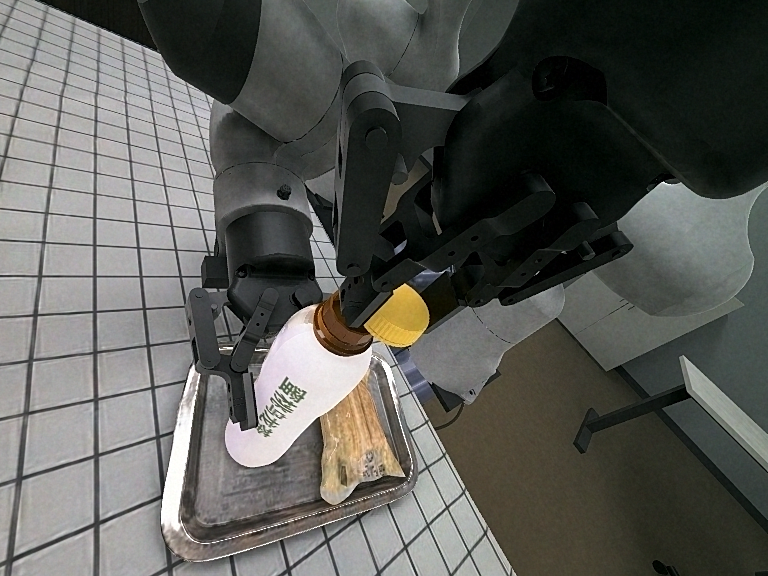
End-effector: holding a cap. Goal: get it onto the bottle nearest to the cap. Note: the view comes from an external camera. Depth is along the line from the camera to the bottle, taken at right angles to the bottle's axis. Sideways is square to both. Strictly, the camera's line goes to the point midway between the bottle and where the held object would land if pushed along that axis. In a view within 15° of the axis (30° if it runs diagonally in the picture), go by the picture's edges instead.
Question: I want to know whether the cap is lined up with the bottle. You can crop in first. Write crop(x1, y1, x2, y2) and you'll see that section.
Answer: crop(320, 230, 480, 390)
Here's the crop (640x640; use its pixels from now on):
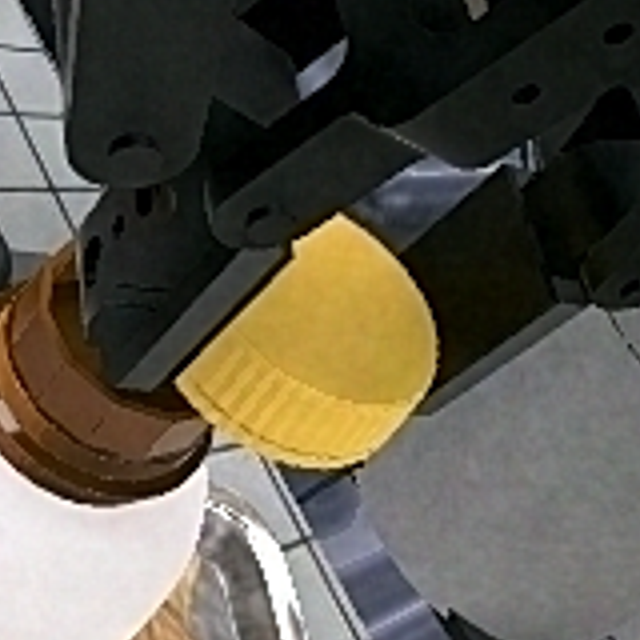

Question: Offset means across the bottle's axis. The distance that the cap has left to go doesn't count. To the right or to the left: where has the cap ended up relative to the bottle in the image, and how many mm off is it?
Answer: To the right, 16.8 mm

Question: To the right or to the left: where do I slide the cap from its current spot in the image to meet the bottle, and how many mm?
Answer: To the left, 16.8 mm

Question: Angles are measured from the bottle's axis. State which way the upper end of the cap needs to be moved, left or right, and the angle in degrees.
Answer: Right, 3 degrees
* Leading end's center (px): (275, 349)
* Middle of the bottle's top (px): (146, 321)
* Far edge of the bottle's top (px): (197, 270)
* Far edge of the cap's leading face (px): (324, 284)
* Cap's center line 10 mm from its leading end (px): (310, 306)
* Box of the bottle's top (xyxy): [40, 232, 244, 421]
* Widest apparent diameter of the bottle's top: 231 px
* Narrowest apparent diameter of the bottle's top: 154 px
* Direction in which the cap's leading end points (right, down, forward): [-0.47, 0.66, 0.59]
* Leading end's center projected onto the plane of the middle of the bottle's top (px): (240, 388)
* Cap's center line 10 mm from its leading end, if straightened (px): (314, 308)
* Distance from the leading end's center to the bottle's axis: 16.9 mm
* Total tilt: 4°
